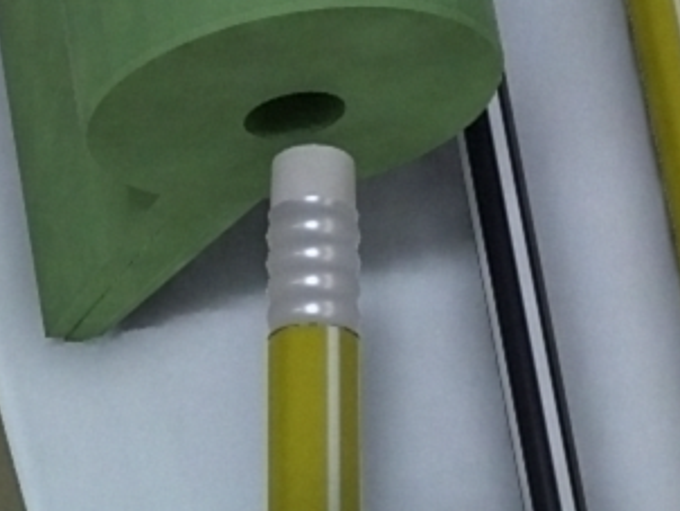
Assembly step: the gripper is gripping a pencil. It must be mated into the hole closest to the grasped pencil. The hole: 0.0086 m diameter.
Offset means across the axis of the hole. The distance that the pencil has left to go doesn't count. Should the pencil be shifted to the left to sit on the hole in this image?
Yes

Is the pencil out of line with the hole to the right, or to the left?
right

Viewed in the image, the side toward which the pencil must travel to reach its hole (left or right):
Left

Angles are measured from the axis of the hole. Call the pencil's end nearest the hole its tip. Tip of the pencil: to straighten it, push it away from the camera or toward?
Toward

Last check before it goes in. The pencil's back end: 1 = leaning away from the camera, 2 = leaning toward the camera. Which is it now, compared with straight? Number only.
2

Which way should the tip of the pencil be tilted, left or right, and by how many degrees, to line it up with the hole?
Left, 9 degrees

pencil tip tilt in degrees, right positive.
9

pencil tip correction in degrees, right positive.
-9

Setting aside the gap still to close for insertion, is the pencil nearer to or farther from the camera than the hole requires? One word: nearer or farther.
nearer

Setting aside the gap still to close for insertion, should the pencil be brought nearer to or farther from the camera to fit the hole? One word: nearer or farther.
farther

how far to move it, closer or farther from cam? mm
farther, 4.2 mm
